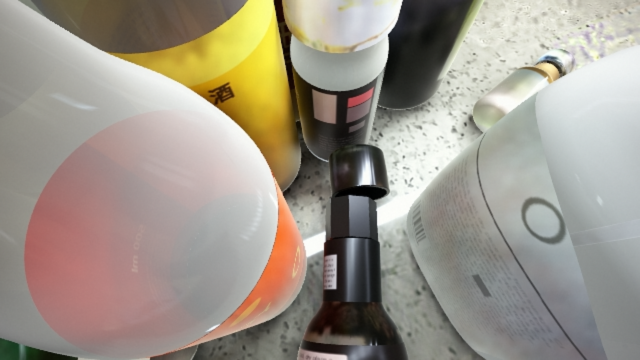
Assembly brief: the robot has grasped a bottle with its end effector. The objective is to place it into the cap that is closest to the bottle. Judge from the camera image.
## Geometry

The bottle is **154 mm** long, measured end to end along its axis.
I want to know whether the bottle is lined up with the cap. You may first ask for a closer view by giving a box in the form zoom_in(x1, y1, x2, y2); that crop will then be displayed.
zoom_in(240, 100, 500, 360)
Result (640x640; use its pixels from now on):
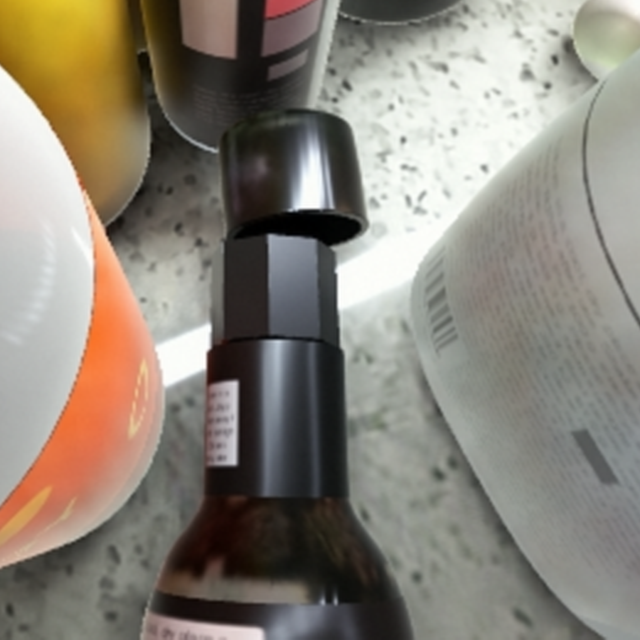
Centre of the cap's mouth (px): (296, 233)
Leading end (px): (272, 253)
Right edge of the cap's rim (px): (361, 227)
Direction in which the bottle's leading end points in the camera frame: [0.02, -0.93, 0.35]
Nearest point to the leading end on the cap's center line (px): (299, 253)
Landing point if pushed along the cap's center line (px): (270, 234)
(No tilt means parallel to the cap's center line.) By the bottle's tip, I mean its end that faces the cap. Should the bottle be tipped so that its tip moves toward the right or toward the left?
Its tip should move toward the left.
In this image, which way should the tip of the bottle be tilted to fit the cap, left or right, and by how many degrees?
Left, 5 degrees
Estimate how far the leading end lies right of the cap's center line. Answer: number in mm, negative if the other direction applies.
-6.0
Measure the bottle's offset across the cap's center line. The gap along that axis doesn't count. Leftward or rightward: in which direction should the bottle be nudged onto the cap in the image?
Rightward
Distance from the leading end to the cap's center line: 6.3 mm
